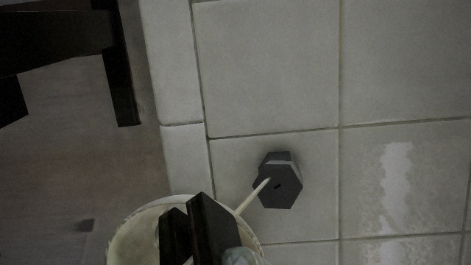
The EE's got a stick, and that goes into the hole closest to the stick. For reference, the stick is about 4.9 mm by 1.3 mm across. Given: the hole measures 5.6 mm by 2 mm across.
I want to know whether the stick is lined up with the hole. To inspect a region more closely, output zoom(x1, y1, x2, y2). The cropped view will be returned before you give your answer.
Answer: zoom(210, 130, 310, 230)
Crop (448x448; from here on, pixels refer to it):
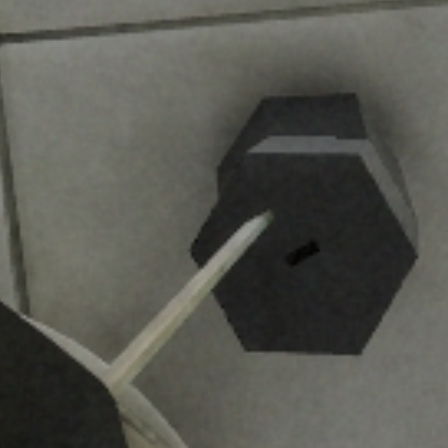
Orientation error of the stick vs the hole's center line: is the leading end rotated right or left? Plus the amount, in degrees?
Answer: Right, 3.6°
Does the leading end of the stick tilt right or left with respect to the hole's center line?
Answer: Right
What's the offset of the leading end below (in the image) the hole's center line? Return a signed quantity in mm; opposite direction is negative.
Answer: -5.5
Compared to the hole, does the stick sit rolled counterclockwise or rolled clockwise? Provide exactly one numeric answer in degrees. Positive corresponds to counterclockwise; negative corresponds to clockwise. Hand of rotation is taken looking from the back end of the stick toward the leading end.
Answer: -1.3
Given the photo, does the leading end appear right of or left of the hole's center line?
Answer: Left
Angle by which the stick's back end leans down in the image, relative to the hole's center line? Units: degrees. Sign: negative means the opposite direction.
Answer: 3.8
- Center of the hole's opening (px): (302, 253)
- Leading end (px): (258, 221)
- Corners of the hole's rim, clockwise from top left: (283, 256), (314, 239), (320, 250), (289, 268)
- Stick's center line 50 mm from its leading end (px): (194, 291)
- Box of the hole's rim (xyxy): [283, 239, 320, 268]
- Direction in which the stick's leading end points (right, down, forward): [0.25, -0.05, 0.97]
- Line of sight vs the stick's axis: 13.7°
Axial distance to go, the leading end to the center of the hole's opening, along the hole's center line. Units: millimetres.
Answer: Can't tell exactly from nearly end-on: about 0 to 11 mm. A side view would settle it.
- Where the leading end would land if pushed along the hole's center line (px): (262, 217)
